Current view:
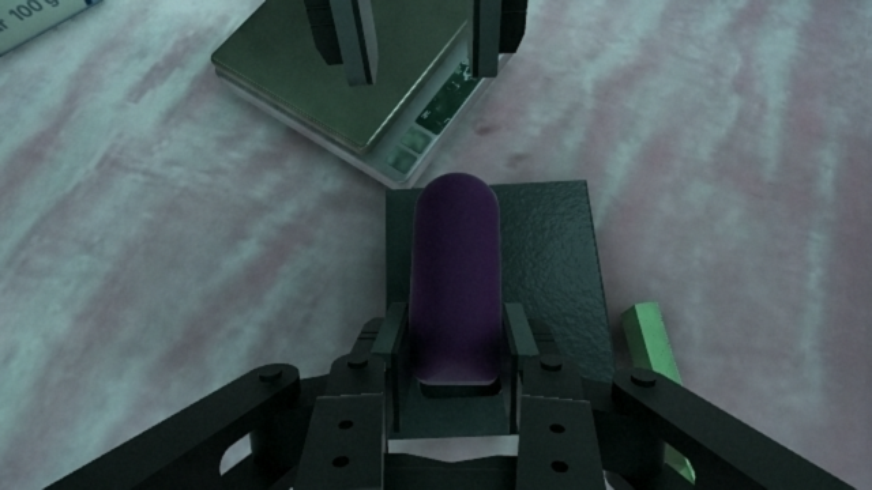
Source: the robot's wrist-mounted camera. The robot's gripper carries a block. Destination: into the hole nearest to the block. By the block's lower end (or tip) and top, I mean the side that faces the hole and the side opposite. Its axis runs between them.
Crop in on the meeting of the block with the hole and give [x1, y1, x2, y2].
[230, 90, 630, 490]
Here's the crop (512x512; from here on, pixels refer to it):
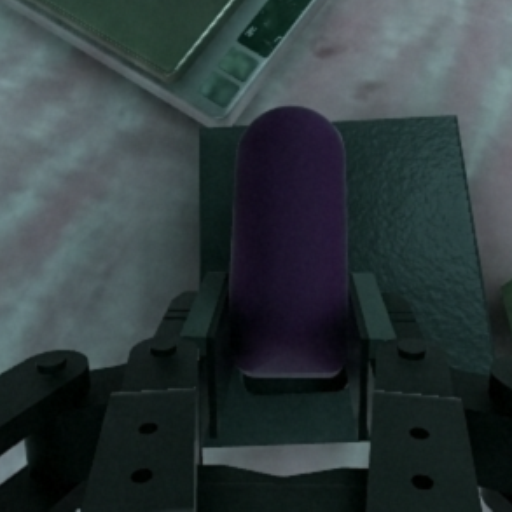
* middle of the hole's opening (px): [290, 272]
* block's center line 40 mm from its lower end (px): [288, 209]
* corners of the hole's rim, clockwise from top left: [235, 169], [335, 164], [354, 391], [240, 395]
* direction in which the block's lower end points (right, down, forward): [0.05, 0.35, 0.94]
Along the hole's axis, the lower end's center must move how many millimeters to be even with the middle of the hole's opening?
Unclear from nearly end-on: about 4 to 23 mm. A side view would help.
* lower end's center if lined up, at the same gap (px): [290, 263]
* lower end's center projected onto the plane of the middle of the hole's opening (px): [290, 266]
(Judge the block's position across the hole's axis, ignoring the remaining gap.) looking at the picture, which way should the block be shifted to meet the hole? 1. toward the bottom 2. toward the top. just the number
1
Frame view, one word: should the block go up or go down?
down
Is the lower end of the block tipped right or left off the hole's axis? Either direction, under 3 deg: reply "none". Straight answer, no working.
none
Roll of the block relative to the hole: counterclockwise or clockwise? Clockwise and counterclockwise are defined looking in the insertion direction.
clockwise
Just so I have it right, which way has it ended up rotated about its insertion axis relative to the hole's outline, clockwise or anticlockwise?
Clockwise
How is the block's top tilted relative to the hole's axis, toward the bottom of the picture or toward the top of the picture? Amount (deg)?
0 deg
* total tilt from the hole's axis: 1 deg
